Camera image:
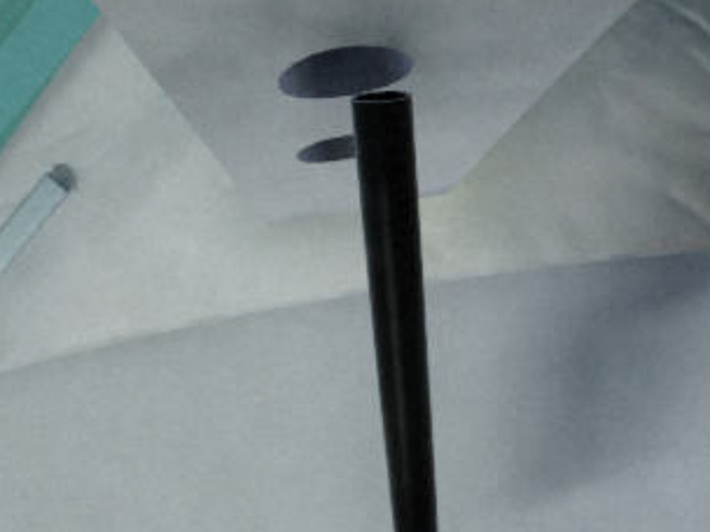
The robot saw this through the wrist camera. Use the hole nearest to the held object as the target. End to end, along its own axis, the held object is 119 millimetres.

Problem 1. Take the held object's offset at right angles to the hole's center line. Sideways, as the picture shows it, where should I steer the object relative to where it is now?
Further left

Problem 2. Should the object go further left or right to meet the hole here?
left

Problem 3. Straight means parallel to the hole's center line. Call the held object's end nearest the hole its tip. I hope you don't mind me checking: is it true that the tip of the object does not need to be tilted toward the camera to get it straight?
Yes

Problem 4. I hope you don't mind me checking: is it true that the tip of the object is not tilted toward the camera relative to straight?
No

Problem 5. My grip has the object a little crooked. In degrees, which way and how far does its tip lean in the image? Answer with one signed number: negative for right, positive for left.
-5°
